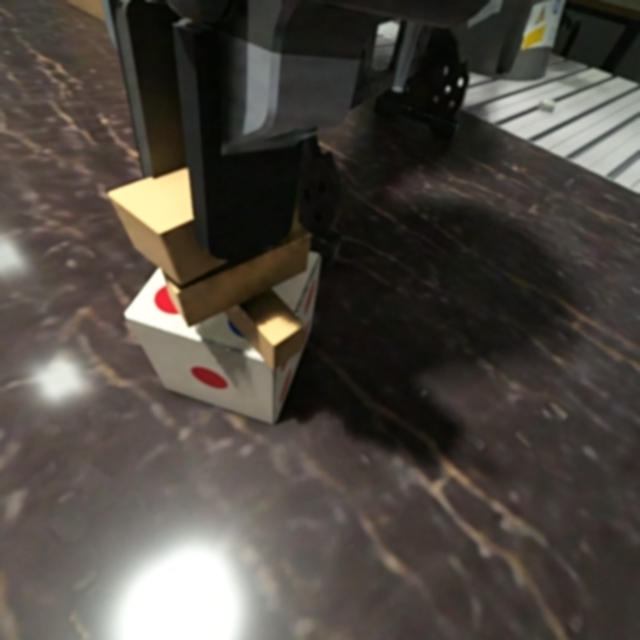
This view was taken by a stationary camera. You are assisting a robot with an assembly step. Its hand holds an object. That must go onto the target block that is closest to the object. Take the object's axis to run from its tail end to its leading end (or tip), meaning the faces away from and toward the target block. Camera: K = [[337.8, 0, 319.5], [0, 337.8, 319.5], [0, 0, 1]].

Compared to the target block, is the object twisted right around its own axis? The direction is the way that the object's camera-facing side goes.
yes
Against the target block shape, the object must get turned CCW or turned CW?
CW
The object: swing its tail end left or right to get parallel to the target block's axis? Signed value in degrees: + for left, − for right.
-3
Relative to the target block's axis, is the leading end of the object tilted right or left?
right
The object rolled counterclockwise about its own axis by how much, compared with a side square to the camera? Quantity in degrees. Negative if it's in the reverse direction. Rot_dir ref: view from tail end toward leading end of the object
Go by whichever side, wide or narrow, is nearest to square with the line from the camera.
25
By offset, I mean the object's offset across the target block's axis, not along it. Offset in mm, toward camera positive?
2.0 mm
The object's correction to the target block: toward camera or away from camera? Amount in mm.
Away from camera, 2.0 mm.
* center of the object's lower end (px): (221, 235)
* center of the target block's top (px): (239, 246)
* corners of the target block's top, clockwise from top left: (153, 260), (287, 210), (313, 234), (177, 293)
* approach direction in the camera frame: [-0.11, 0.60, 0.79]
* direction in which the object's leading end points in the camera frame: [-0.05, 0.59, 0.80]
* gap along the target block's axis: 5.8 mm
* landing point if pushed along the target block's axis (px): (223, 252)
